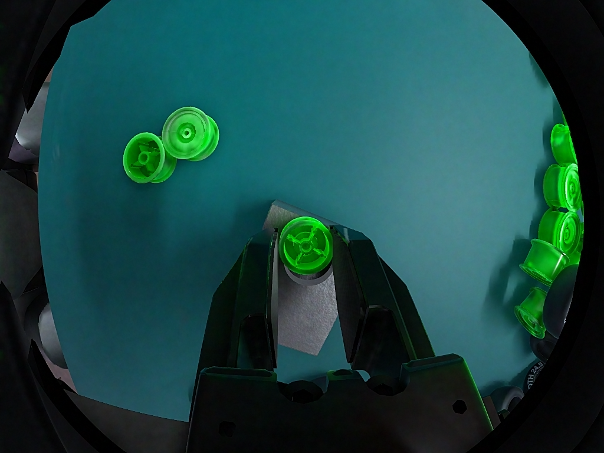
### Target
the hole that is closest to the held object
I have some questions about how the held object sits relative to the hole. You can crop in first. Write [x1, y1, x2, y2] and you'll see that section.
[210, 150, 390, 330]
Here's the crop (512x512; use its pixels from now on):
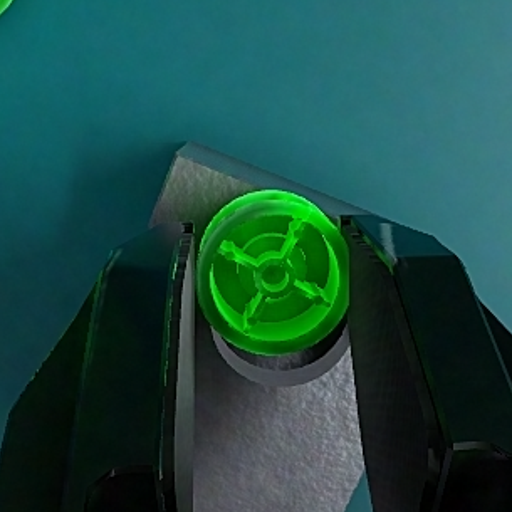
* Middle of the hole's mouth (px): (283, 319)
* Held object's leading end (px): (270, 261)
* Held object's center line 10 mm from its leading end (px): (274, 275)
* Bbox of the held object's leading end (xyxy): [199, 190, 340, 329]
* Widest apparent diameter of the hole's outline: 146 px
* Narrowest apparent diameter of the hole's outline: 138 px
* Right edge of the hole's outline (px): (355, 318)
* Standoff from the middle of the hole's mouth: 3 mm
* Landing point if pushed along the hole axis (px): (269, 256)
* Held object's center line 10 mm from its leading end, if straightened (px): (272, 277)
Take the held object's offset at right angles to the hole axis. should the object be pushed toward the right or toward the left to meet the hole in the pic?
toward the right
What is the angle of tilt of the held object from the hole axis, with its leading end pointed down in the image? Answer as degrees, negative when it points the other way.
1
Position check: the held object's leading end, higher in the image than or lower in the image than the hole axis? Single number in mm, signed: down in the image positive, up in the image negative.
-10
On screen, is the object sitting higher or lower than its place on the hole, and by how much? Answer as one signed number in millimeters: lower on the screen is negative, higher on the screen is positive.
+10 mm
